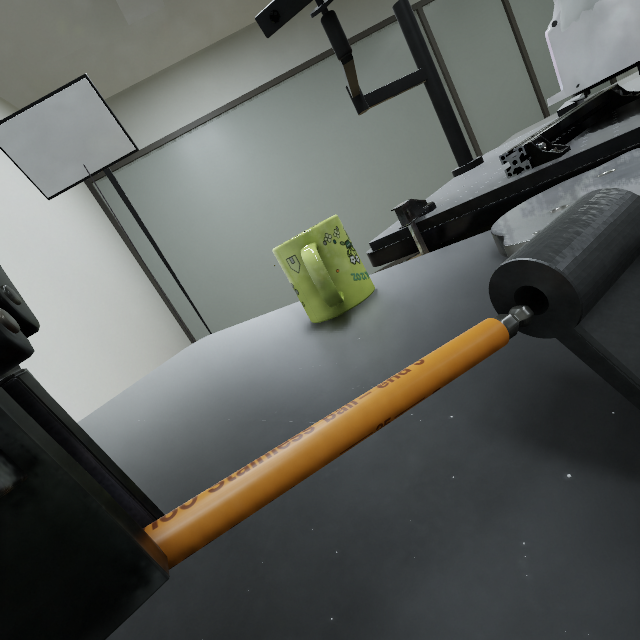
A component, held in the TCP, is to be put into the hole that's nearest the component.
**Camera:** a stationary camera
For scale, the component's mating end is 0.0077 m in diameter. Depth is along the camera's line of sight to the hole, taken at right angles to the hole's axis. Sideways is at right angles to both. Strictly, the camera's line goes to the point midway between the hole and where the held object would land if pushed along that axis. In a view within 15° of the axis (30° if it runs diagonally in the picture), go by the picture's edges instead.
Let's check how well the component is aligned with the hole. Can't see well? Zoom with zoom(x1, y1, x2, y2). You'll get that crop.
zoom(450, 260, 570, 380)
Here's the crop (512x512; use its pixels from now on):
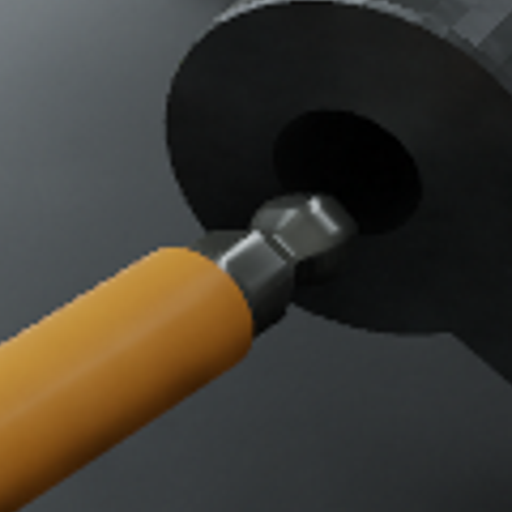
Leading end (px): [326, 224]
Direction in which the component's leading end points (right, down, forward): [0.83, -0.41, 0.38]
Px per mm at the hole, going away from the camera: 13.3
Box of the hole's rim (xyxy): [273, 109, 421, 235]
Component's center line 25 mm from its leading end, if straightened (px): [83, 464]
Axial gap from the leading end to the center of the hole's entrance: 2.5 mm
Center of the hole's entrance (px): [344, 173]
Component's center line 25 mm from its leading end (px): [35, 410]
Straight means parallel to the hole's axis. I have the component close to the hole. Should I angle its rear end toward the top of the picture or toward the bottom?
Bottom
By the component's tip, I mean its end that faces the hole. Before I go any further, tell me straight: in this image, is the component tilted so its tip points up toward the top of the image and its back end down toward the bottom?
No
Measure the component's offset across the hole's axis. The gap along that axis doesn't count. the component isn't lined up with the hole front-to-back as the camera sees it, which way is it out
back, away from the camera
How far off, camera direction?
1.6 mm too far from the camera.
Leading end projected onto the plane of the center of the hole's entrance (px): [348, 202]
